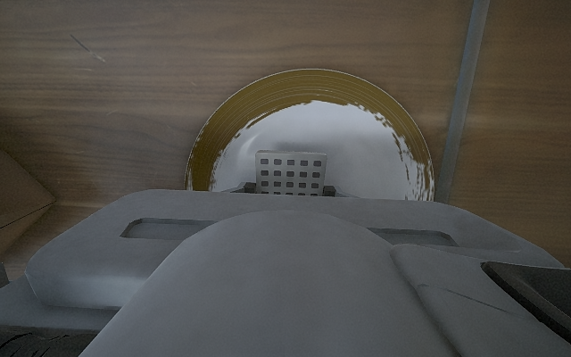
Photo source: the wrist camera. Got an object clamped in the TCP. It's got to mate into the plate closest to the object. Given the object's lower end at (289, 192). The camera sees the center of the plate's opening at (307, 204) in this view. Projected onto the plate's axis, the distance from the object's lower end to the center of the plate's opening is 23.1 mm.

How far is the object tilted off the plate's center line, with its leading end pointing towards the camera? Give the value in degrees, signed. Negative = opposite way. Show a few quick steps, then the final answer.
If it were straight, the object would be seen about 16° from end-on
It's seen about 29° from end-on
Its tail end leans 29 - 16 = 13° away from the camera, so its leading end points towards the camera
=> 13

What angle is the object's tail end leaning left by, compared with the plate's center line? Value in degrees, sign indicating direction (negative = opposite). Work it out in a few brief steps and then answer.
Leading end at (289, 192)
10 mm back along its center line: (289, 198)
If it were straight, that would be at (289, 195)
The difference has a component of 0.7 px left
At about 1.14 px/mm, that's 0.7 / 1.14 = 0.6 mm
Its tail end leans asin(0.6 / 10) = 3° that way, so its leading end points right
=> 3

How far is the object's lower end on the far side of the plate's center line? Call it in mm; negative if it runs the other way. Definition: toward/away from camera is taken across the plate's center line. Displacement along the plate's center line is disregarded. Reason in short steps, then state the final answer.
Leading end at (289, 192), plate at (307, 204)
Gap along the axis ≈ 23.1 mm
Pushed straight in, it lands at (289, 186)
Its miss has a component of 20.3 px towards the camera
Scale that way ≈ 0.92 px/mm
Offset = 20.3 / 0.92 = 22.1 mm
=> -22.1

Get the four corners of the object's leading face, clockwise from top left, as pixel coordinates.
(257, 149), (325, 152), (316, 228), (259, 226)

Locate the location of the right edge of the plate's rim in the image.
(431, 183)

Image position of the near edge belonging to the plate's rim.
(285, 74)

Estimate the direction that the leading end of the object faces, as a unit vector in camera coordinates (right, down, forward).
[0.03, -0.43, 0.90]

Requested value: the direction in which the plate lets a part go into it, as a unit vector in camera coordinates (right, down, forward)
[0.01, -0.21, 0.98]
